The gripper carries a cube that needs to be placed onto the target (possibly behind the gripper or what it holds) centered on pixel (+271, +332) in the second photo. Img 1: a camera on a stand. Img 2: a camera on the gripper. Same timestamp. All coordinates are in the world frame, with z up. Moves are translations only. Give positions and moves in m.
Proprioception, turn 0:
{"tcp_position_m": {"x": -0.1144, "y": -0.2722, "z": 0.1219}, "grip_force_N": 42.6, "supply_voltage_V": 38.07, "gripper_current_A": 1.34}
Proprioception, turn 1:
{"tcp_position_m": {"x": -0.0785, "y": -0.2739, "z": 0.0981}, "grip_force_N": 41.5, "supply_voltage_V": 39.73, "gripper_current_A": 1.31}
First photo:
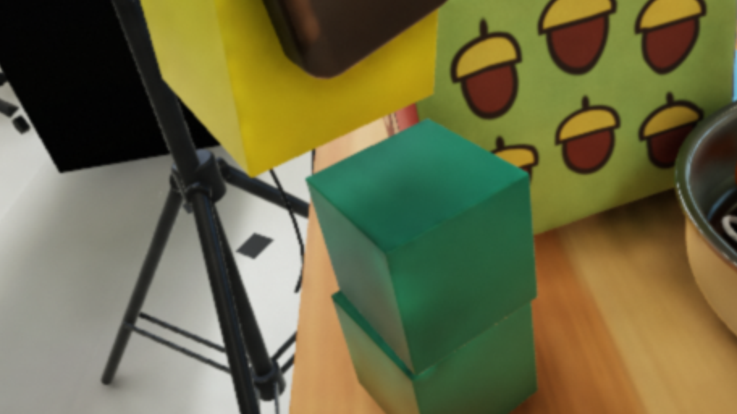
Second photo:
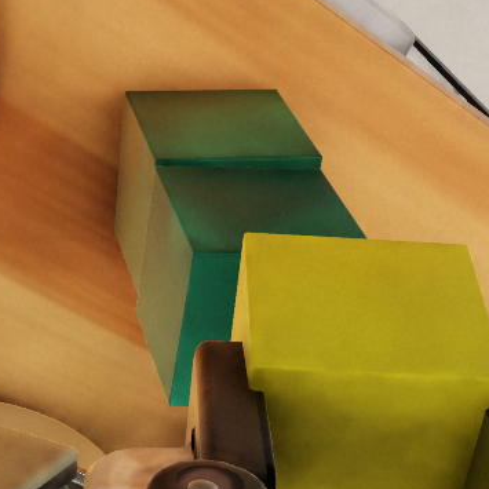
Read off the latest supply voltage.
39.73 V
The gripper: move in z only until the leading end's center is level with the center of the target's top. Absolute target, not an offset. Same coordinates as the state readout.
{"x": -0.0785, "y": -0.2739, "z": 0.0733}
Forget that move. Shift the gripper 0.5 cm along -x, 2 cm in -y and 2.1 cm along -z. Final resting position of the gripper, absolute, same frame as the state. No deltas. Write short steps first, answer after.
Now at {"x": -0.0785, "y": -0.2739, "z": 0.0981}
Move by {"x": -0.0050, "y": -0.0200, "z": -0.0210}
x: -0.0785 - 0.0050 = -0.0835
y: -0.2739 - 0.0200 = -0.2939
z: 0.0981 - 0.0210 = 0.0771
So: {"x": -0.0835, "y": -0.2939, "z": 0.0771}
